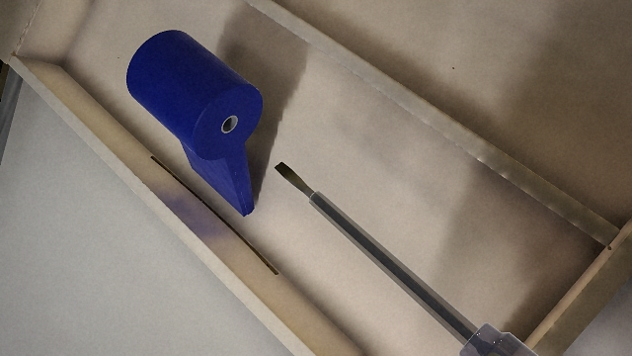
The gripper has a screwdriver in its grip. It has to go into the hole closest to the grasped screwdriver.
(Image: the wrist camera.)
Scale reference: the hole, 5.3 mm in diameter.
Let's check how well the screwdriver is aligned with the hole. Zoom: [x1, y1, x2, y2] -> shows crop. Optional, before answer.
[140, 50, 380, 290]
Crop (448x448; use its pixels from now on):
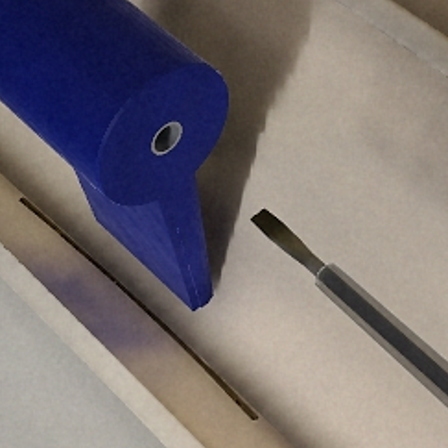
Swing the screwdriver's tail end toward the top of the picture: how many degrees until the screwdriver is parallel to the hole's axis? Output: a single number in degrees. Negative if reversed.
1
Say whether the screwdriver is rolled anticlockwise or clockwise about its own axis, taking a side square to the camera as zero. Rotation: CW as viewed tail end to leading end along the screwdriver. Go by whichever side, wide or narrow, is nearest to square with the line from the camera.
Clockwise
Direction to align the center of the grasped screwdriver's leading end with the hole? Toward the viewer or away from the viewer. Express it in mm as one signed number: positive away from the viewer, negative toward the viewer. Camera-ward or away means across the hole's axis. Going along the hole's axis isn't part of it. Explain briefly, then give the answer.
Leading end at (257, 214), hole at (166, 138)
Gap along the axis ≈ 25.2 mm
Pushed straight in, it lands at (148, 121)
Its miss has a component of 25.0 px toward the viewer
Scale that way ≈ 3.58 px/mm
Offset = 25.0 / 3.58 = 7.0 mm
=> 7.0
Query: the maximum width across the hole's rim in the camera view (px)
32
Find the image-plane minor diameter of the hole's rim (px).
18
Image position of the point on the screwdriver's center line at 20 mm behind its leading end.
(351, 298)
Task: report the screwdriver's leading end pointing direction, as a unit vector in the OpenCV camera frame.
[-0.69, -0.60, 0.42]
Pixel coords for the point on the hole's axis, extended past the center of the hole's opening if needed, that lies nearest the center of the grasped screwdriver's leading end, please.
(272, 228)
